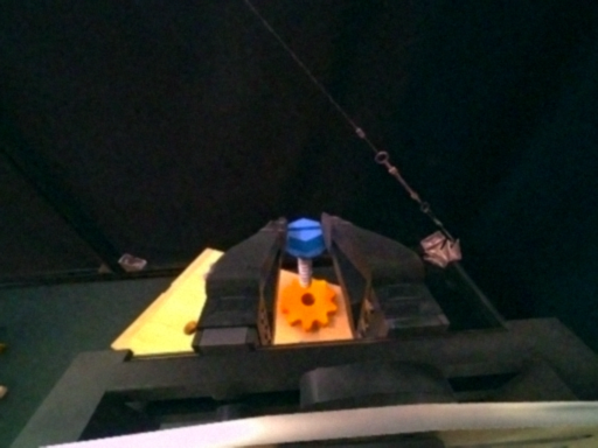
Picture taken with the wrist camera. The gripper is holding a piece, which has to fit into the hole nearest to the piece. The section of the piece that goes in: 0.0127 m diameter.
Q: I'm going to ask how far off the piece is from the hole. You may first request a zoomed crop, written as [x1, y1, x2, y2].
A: [240, 200, 360, 320]
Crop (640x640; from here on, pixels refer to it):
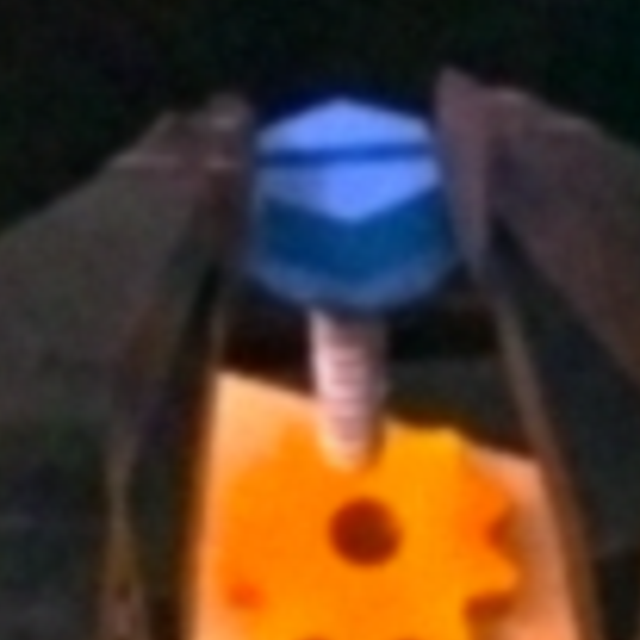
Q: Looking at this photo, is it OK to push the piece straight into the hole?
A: Not yet. Tilt the piece's tail end 5 deg to the near side, pivoting on its bottom. Move the piece 1.9 mm right. Then push it straight in.
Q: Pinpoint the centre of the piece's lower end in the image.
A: (352, 447)
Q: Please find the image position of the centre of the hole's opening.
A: (366, 531)
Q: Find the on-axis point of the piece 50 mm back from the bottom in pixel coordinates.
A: (347, 207)
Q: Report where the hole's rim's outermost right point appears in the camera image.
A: (405, 529)
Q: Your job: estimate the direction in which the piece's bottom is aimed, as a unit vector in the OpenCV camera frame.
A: [0.03, 0.82, 0.57]
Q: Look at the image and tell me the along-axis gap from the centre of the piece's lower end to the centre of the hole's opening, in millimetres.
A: 25.1 mm
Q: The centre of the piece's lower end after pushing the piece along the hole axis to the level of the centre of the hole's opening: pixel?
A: (356, 531)
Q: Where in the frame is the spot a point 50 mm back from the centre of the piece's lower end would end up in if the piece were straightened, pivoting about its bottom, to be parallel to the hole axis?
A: (342, 228)
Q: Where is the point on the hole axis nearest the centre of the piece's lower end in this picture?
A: (364, 447)
